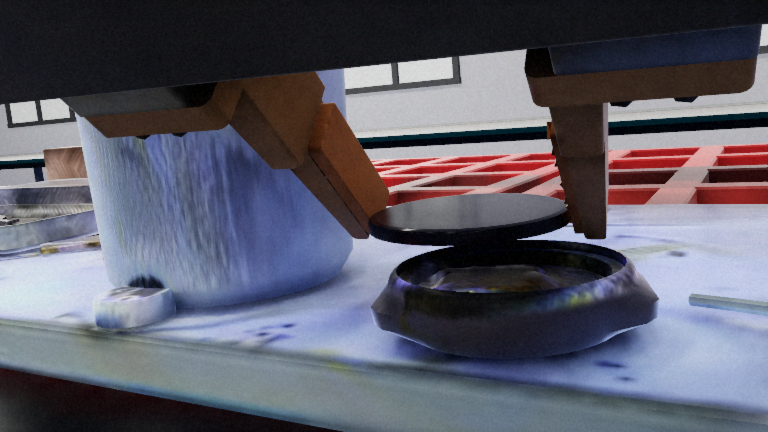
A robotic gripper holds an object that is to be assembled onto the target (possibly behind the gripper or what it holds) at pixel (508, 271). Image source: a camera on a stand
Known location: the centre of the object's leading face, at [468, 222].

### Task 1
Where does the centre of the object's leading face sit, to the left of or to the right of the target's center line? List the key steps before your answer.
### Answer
Leading end at [468, 222], target at [508, 271]
Gap along the axis ≈ 8.1 mm
Pushed straight on, it lands at [470, 257]
Its miss has a component of 36.7 px to the left
Scale that way ≈ 4.73 px/mm
Offset = 36.7 / 4.73 = 7.8 mm
Final answer: left

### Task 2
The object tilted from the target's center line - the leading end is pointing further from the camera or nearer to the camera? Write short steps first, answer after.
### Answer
Leading end at [468, 222]
10 mm back along its center line: [465, 178]
If it were straight, that would be at [465, 177]
The difference has a component of 0.1 px nearer to the camera
At about 0.49 px/mm, that's 0.1 / 0.49 = 0.2 mm
Its top leans asin(0.2 / 10) = 1° that way, so its leading end points further from the camera
Final answer: further

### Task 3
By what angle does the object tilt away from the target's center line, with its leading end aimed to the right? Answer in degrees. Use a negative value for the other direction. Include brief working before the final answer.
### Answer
Leading end at [468, 222]
10 mm back along its center line: [465, 178]
If it were straight, that would be at [465, 177]
The difference has a component of 0.0 px to the left
At about 4.56 px/mm, that's 0.0 / 4.56 = 0.0 mm
Its top leans asin(0.0 / 10) = 0° that way
Final answer: 0

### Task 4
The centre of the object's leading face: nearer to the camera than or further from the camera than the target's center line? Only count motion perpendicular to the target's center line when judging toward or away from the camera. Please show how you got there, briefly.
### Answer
Leading end at [468, 222], target at [508, 271]
Gap along the axis ≈ 8.1 mm
Pushed straight on, it lands at [470, 257]
Its miss has a component of 16.0 px further from the camera
Scale that way ≈ 1.07 px/mm
Offset = 16.0 / 1.07 = 15.0 mm
Final answer: further
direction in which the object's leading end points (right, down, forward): [0.09, 0.98, 0.18]
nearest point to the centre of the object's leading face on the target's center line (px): [506, 232]
